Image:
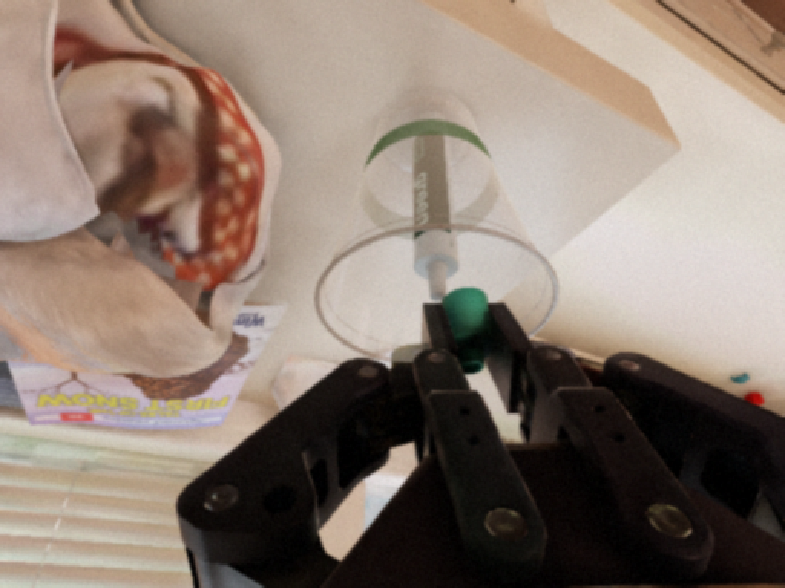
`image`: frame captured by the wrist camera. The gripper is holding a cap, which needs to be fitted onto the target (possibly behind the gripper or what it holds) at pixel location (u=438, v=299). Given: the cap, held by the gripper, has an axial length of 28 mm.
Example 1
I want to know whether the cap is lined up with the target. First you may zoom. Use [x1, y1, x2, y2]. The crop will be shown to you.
[400, 260, 560, 420]
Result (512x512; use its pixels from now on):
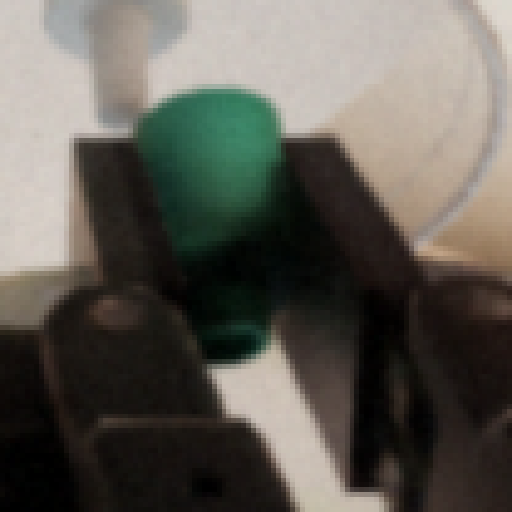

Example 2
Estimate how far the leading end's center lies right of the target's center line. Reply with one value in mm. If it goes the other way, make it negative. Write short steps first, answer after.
Leading end at (202, 129), target at (122, 126)
Gap along the axis ≈ 2.9 mm
Pushed straight on, it lands at (200, 109)
Its miss has a component of 79.9 px right
Scale that way ≈ 8.67 px/mm
Offset = 79.9 / 8.67 = 9.2 mm
Answer: 9.2

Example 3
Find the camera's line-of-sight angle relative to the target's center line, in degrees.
55°

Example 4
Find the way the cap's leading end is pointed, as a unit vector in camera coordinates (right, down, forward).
[0.01, -0.81, 0.59]

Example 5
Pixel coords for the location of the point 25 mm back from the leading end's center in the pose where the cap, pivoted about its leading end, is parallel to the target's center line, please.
(221, 324)
